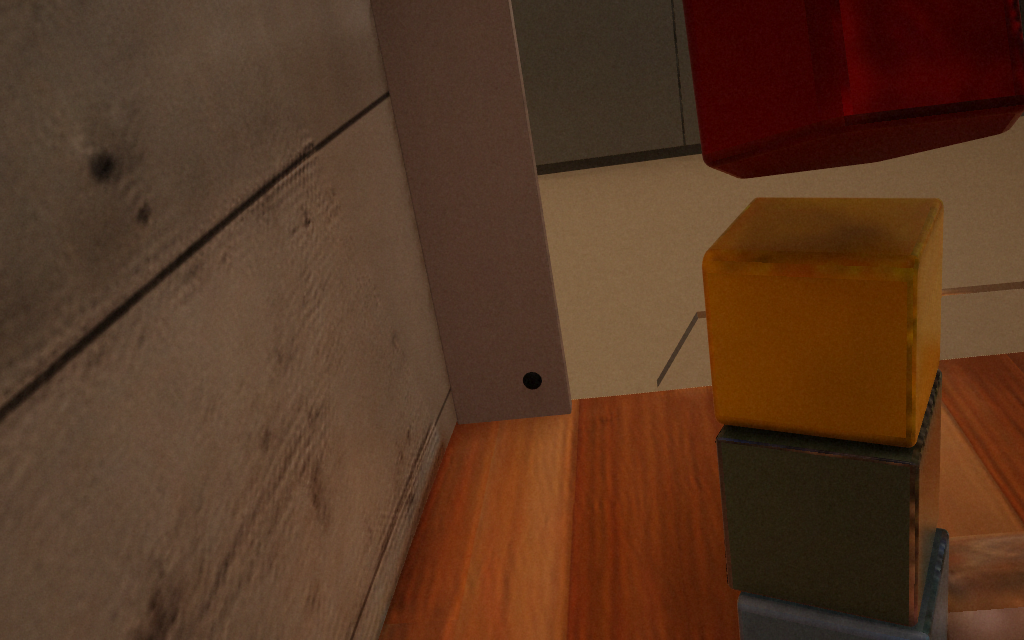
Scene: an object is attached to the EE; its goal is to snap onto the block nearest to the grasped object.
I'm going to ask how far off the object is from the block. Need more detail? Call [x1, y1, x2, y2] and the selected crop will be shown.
[554, 0, 1024, 470]
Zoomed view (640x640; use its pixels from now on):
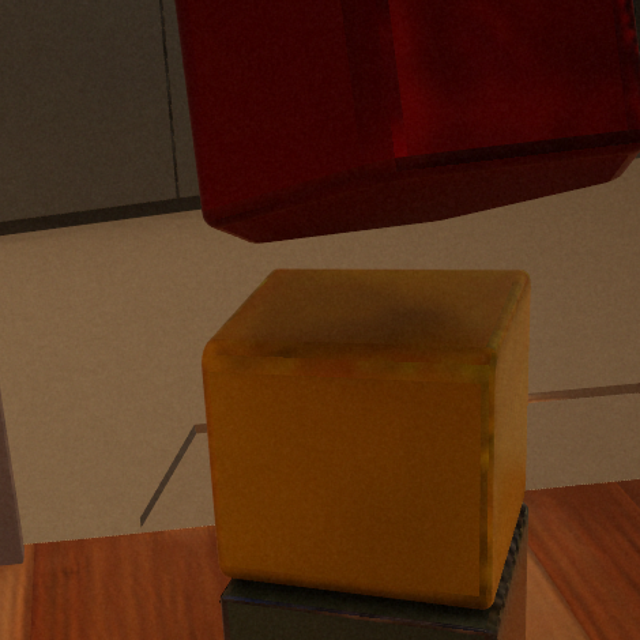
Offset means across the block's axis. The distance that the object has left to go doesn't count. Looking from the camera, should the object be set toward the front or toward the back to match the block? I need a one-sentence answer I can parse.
It should be set toward the back.
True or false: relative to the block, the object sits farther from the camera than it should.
False
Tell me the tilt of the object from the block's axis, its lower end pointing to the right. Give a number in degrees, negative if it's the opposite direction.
5.7
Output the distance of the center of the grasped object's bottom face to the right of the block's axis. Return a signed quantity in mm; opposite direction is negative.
5
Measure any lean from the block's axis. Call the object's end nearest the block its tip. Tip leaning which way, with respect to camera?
Toward the camera.
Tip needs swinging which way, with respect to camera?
Away from the camera.
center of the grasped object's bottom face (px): [417, 204]
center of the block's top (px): [368, 303]
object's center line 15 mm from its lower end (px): [398, 48]
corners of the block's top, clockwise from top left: [271, 264], [532, 264], [494, 355], [196, 345]
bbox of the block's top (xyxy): [196, 264, 532, 355]
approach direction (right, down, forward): [0.16, 0.91, 0.39]
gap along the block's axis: 14 mm
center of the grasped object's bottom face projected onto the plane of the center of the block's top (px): [419, 341]
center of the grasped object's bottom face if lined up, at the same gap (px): [364, 177]
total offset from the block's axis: 13 mm
